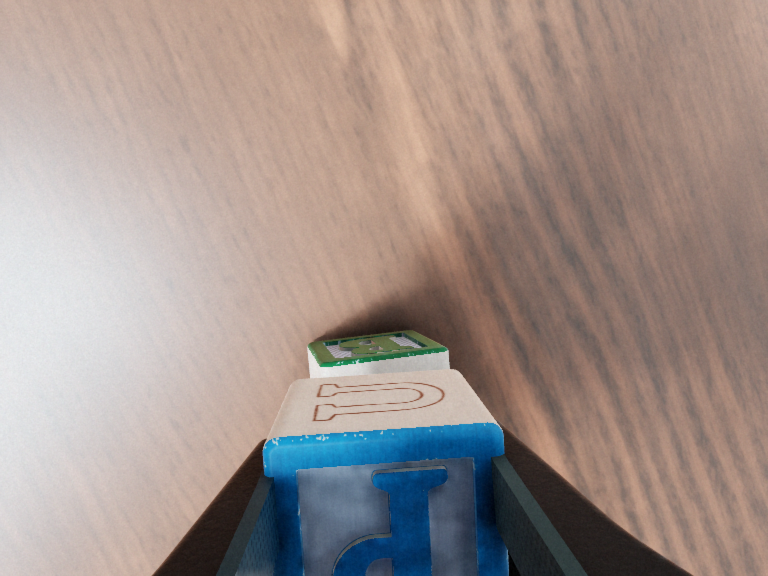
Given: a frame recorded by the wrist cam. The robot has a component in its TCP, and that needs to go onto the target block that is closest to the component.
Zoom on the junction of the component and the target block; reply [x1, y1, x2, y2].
[150, 216, 510, 576]
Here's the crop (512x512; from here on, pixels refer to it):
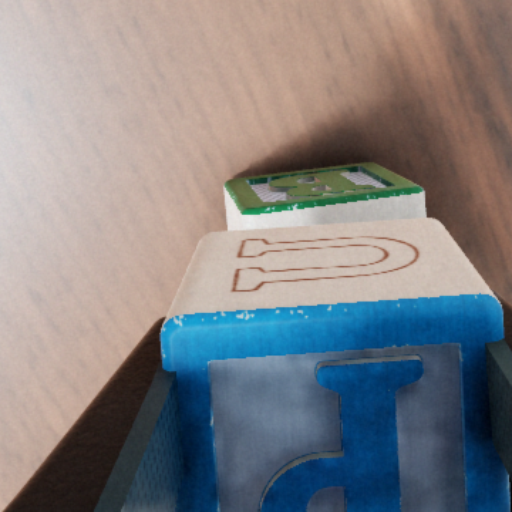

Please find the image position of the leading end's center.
(327,341)

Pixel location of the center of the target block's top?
(344,291)

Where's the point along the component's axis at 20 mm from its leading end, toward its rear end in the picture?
(335,416)

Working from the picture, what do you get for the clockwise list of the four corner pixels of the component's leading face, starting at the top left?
(197,230), (443,214), (453,447), (214,465)

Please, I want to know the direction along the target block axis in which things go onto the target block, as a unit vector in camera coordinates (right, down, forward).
[-0.23, -0.07, 0.97]

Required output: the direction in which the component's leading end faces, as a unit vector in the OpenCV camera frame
[-0.05, -0.10, 0.99]

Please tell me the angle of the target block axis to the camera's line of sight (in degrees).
22

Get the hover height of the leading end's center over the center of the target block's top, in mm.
28

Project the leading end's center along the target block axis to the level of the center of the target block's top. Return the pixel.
(288,279)

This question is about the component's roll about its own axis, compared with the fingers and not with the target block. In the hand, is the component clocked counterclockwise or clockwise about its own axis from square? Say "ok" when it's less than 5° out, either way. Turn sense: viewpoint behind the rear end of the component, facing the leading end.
ok

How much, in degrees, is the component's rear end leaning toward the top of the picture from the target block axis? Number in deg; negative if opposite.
-1

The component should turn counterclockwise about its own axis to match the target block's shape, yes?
yes

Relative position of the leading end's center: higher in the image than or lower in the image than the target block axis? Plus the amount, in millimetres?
3 mm higher

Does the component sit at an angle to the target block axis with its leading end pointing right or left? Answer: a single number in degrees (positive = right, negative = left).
11

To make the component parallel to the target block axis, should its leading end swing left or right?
left
